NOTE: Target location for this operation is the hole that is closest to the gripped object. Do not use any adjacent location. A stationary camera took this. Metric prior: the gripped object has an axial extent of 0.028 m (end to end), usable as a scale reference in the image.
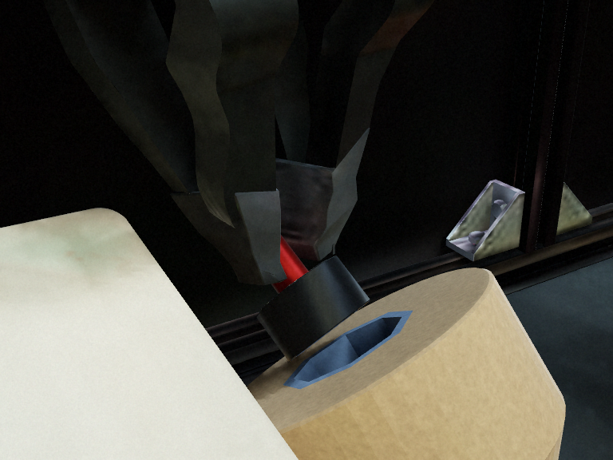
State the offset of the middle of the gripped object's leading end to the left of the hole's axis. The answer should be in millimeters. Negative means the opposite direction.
1.7

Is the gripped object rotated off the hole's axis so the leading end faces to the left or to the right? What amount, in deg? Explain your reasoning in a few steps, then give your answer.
Leading end at (329,331)
10 mm back along its center line: (306,299)
If it were straight, that would be at (309,297)
The difference has a component of 4.5 px to the left
At about 3.95 px/mm, that's 4.5 / 3.95 = 1.1 mm
Its back end leans asin(1.1 / 10) = 6° that way, so its leading end points to the right
=> 6° right

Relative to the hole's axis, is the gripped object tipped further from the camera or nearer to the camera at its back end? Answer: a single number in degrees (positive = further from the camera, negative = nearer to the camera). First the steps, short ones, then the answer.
Leading end at (329,331)
10 mm back along its center line: (306,299)
If it were straight, that would be at (309,297)
The difference has a component of 0.9 px further from the camera
At about 0.49 px/mm, that's 0.9 / 0.49 = 1.8 mm
Its back end leans asin(1.8 / 10) = 10° that way, so its leading end points nearer to the camera
=> 10

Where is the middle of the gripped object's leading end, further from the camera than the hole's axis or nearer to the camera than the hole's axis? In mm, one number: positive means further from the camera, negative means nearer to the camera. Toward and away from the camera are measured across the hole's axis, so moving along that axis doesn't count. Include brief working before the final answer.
Leading end at (329,331), hole at (347,347)
Gap along the axis ≈ 4.3 mm
Pushed straight in, it lands at (338,346)
Its miss has a component of 6.3 px further from the camera
Scale that way ≈ 0.85 px/mm
Offset = 6.3 / 0.85 = 7.4 mm
=> 7.4

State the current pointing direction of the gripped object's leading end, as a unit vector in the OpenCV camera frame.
[0.60, 0.79, -0.14]

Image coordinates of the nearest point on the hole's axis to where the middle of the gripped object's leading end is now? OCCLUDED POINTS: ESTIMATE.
(338,332)
